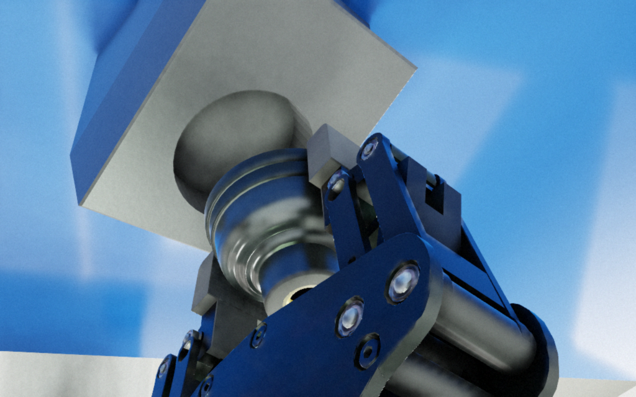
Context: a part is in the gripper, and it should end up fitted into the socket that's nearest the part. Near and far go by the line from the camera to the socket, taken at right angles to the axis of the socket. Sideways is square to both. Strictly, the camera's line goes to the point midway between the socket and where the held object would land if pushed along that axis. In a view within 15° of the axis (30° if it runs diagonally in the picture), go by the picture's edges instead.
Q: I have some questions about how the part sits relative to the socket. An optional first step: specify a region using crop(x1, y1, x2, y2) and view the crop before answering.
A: crop(100, 17, 480, 397)
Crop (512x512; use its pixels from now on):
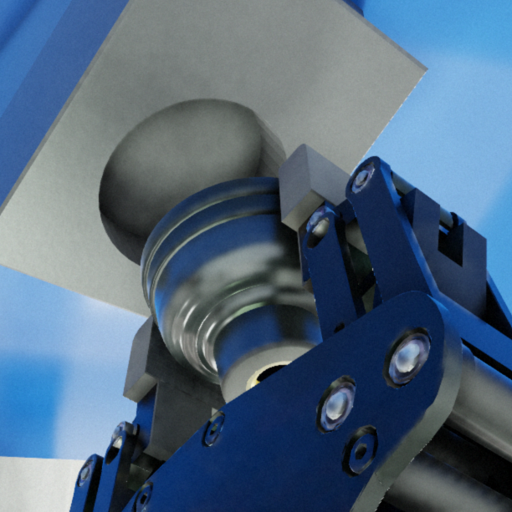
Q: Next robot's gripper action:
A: Swing the part's back end 13° right and 2° closer to the camera, pivoting on its leading end. Then push it straight in.
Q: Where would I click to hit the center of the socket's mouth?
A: (197, 191)
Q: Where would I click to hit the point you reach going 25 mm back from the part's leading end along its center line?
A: (272, 356)
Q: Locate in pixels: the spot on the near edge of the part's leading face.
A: (197, 188)
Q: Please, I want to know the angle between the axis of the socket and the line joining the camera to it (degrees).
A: 33°
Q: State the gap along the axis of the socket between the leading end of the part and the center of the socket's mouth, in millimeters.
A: 31 mm
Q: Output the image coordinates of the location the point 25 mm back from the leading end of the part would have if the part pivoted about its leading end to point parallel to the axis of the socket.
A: (298, 336)
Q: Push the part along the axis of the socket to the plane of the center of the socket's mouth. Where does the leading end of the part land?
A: (198, 188)
